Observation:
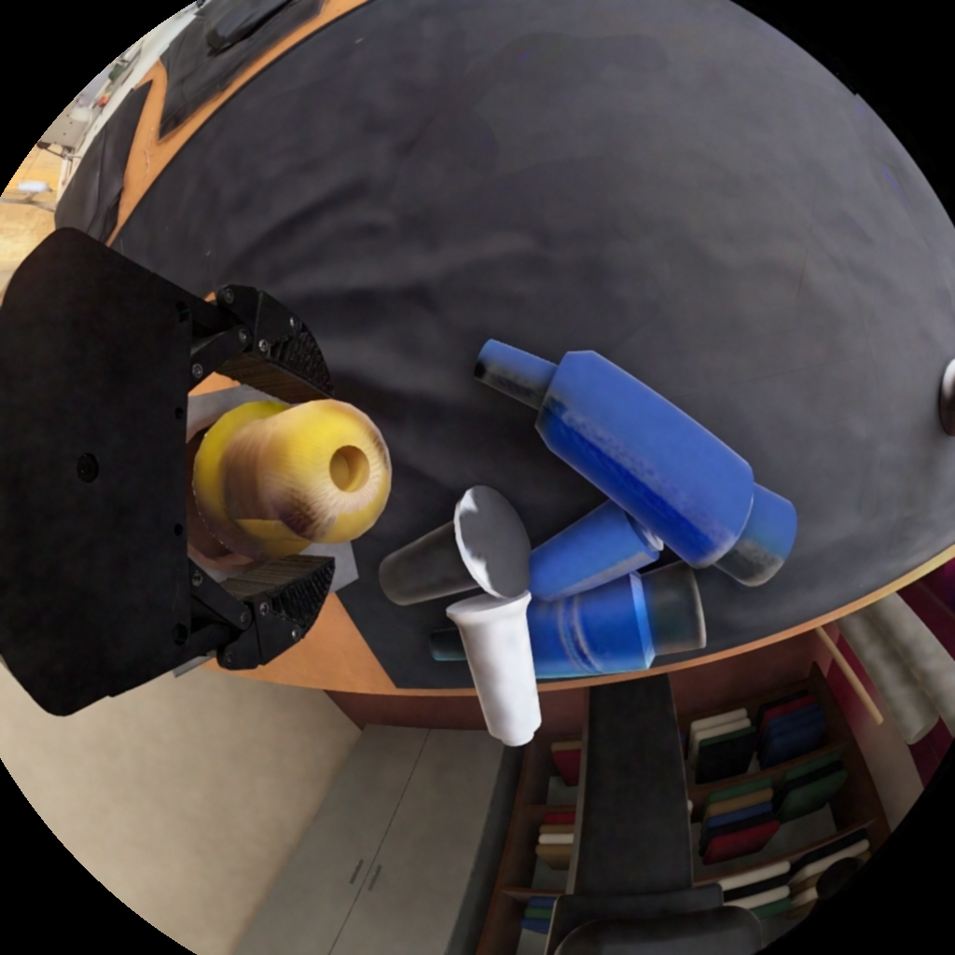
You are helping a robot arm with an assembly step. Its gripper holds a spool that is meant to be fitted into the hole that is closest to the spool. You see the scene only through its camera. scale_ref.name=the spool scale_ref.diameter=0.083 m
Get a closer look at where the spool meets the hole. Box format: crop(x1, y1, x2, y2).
crop(0, 240, 420, 660)
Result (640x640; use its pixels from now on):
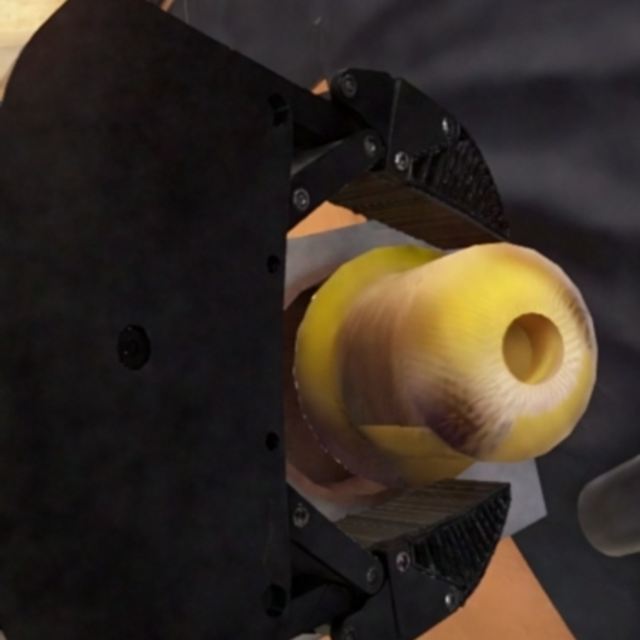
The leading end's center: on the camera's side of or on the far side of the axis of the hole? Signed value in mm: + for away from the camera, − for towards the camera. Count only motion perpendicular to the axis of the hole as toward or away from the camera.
4.9
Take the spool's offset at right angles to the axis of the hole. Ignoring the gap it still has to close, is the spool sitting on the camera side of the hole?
No
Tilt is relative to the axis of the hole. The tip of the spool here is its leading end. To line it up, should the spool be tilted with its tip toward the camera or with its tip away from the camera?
Tilt it 13° with its tip toward the camera.
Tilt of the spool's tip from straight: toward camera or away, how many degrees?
Away, 13°
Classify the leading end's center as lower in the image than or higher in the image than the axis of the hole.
higher
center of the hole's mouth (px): (362, 383)
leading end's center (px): (409, 366)
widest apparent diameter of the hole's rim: 222 px
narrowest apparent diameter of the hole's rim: 186 px
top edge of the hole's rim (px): (360, 272)
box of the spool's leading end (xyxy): [294, 247, 511, 486]
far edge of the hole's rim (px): (449, 379)
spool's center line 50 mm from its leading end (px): (462, 357)
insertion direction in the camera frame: [-0.88, 0.04, 0.47]
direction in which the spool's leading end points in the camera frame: [-0.75, 0.05, 0.66]
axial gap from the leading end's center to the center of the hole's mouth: 29.6 mm
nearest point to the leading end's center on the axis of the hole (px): (398, 383)
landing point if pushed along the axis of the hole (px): (372, 368)
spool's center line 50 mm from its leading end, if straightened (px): (496, 360)
